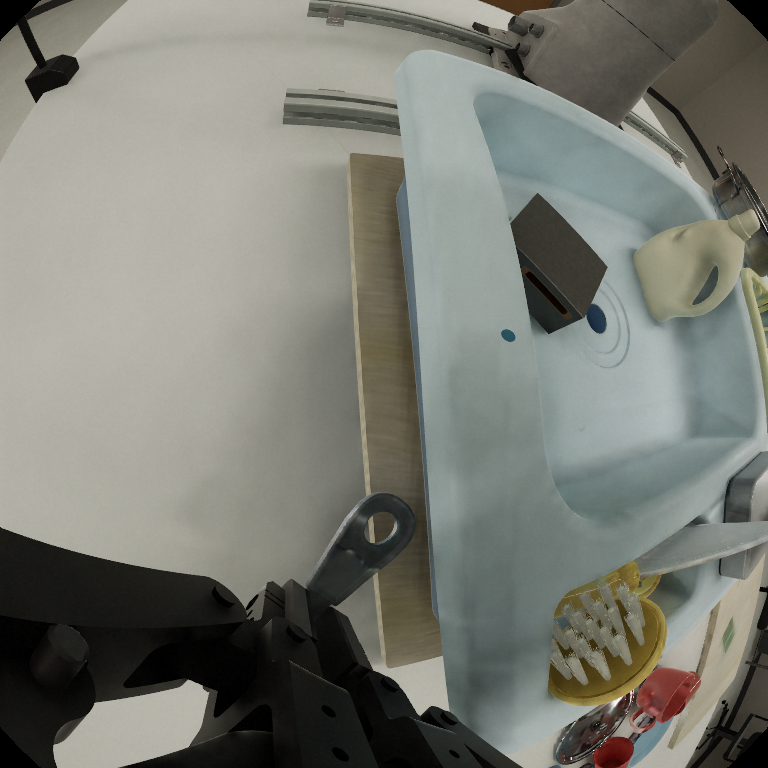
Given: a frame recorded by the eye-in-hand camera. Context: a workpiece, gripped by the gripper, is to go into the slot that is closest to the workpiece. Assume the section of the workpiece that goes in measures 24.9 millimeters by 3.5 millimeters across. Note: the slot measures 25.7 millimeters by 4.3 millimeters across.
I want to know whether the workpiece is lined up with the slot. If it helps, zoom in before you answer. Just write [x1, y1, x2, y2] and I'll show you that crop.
[220, 150, 670, 600]
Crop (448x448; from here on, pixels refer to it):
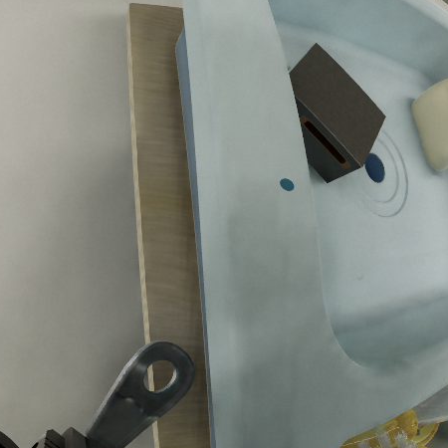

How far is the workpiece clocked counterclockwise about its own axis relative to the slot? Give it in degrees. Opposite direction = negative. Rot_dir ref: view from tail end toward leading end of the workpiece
-11.7

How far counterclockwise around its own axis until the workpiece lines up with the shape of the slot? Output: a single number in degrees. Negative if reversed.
11.7

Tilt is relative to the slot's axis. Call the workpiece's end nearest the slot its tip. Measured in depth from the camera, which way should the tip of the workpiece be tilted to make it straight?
Toward the camera

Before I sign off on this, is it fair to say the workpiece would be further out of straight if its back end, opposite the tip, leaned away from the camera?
No

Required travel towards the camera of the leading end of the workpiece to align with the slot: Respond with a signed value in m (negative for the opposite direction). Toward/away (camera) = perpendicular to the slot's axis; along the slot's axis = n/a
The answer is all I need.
0.0077

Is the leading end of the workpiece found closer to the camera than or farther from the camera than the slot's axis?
farther

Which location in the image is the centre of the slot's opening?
(325, 142)

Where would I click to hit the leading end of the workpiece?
(182, 349)

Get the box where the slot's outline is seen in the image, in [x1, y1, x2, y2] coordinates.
[302, 119, 347, 164]

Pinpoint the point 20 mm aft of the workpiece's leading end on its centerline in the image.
(146, 393)

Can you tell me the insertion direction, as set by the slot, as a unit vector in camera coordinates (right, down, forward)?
[0.62, -0.73, 0.29]

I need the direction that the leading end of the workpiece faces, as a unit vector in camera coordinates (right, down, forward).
[0.62, -0.69, 0.36]

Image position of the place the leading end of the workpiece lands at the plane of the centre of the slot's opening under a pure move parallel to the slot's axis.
(320, 153)

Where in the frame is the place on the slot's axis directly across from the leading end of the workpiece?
(181, 346)

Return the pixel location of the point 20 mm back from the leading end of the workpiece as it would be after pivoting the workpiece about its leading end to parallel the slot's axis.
(146, 394)

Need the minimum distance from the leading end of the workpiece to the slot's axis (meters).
0.0077

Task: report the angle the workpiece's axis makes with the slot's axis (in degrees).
4.4
